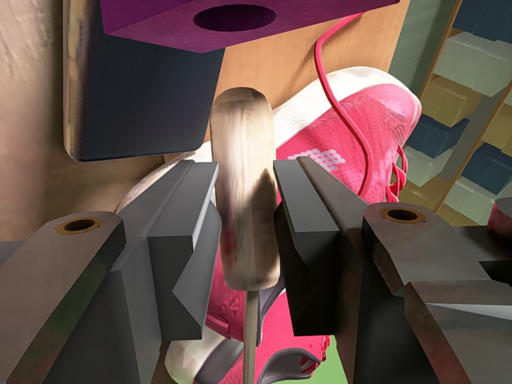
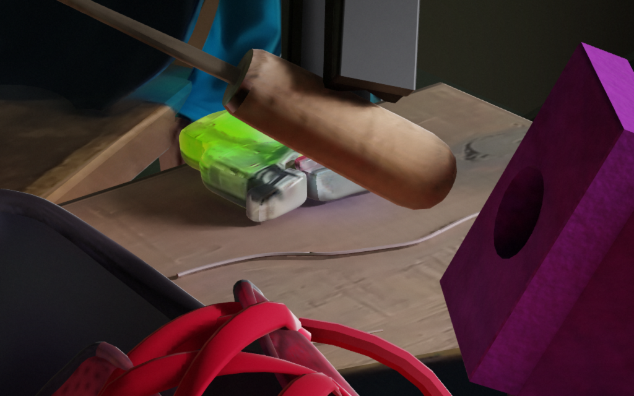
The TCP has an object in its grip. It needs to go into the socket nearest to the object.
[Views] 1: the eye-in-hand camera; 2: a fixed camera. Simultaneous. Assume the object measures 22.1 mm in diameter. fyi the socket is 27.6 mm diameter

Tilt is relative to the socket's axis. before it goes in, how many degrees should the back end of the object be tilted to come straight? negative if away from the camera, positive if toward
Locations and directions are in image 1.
-9°

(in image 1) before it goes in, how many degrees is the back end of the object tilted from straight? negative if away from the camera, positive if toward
+9°

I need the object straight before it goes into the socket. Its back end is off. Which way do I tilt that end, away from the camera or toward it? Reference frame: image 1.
Away from the camera.
